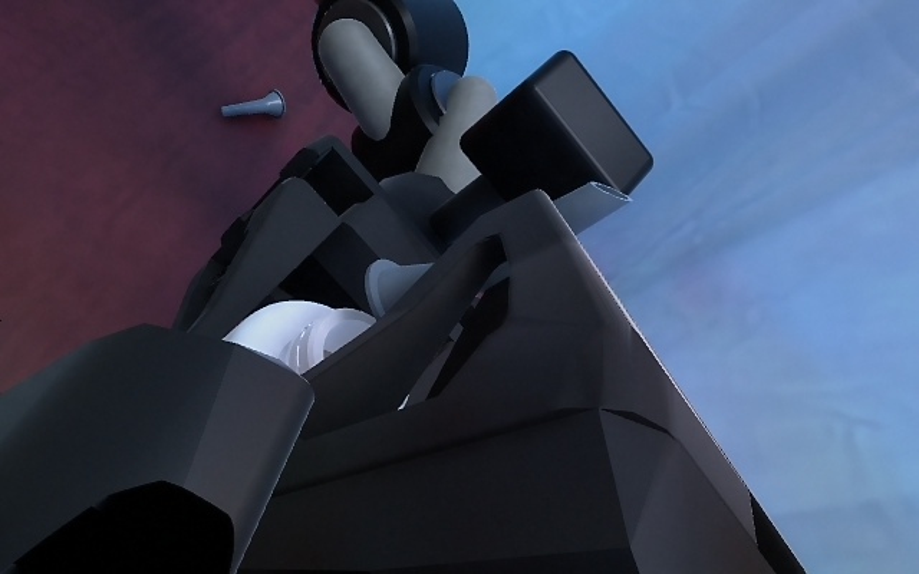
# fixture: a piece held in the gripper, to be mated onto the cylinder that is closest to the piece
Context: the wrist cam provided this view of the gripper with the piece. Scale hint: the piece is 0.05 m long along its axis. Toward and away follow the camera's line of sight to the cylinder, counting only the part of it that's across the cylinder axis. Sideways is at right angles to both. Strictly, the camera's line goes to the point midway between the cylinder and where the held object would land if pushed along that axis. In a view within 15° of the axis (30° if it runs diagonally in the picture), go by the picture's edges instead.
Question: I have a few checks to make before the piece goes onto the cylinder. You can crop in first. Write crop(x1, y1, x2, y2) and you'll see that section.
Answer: crop(170, 20, 710, 560)
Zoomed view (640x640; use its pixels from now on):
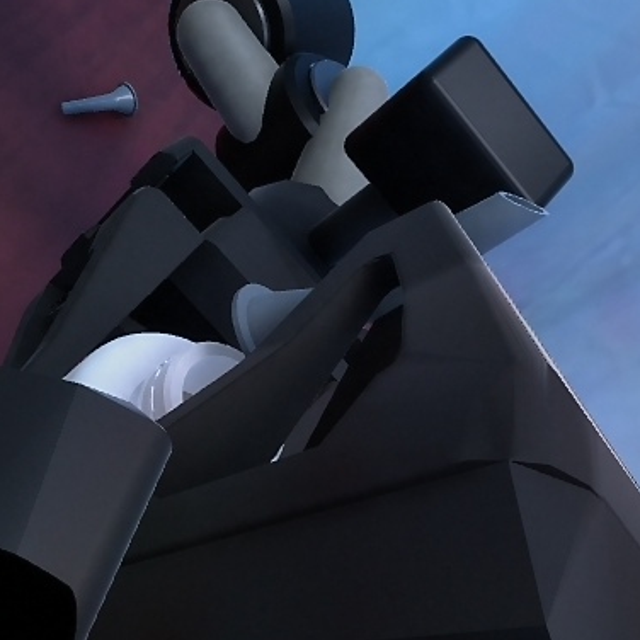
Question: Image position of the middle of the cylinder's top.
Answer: [231, 406]
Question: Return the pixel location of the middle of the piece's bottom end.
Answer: [275, 344]
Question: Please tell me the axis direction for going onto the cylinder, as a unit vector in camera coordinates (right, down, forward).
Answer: [-0.67, 0.45, 0.58]
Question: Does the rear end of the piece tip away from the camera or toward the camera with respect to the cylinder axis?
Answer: away
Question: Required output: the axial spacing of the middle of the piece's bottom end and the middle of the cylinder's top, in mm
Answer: 8.5
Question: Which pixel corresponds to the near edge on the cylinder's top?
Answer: [182, 440]
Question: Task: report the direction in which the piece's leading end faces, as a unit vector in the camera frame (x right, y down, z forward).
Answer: [-0.81, 0.46, 0.36]
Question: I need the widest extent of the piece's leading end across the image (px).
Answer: 132
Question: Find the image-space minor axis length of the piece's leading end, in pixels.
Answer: 59
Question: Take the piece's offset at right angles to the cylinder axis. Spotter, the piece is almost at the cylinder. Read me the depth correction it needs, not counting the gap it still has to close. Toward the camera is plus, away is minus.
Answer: +8.5 mm
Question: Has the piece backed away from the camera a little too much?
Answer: Yes
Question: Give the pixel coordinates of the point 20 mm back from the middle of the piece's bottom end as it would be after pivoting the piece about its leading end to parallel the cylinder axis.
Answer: [355, 289]
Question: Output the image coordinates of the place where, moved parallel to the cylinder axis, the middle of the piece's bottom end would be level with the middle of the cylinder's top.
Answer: [245, 365]
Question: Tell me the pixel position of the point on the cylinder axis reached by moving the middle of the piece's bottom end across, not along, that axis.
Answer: [261, 386]
